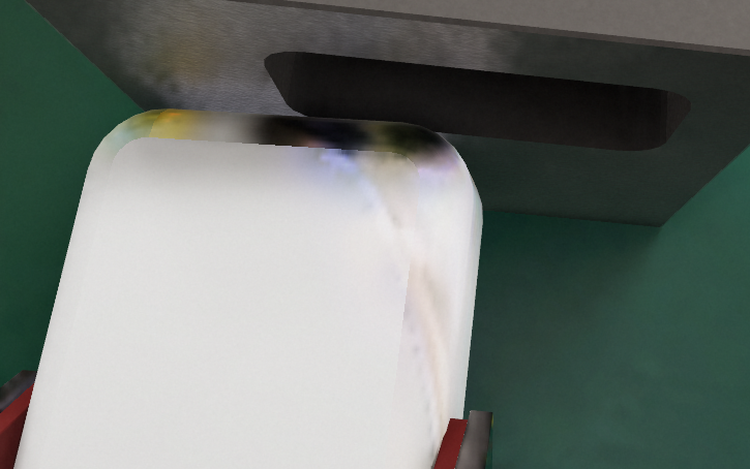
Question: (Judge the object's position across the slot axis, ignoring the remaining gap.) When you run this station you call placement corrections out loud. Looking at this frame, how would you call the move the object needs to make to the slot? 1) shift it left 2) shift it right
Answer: 2
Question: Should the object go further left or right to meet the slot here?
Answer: right
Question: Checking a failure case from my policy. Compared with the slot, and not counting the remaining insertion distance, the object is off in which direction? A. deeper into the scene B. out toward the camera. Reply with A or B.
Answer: A
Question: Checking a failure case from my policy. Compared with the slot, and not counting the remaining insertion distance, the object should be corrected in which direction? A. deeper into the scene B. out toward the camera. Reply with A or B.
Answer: B
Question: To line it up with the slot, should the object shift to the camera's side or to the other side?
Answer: the camera's side
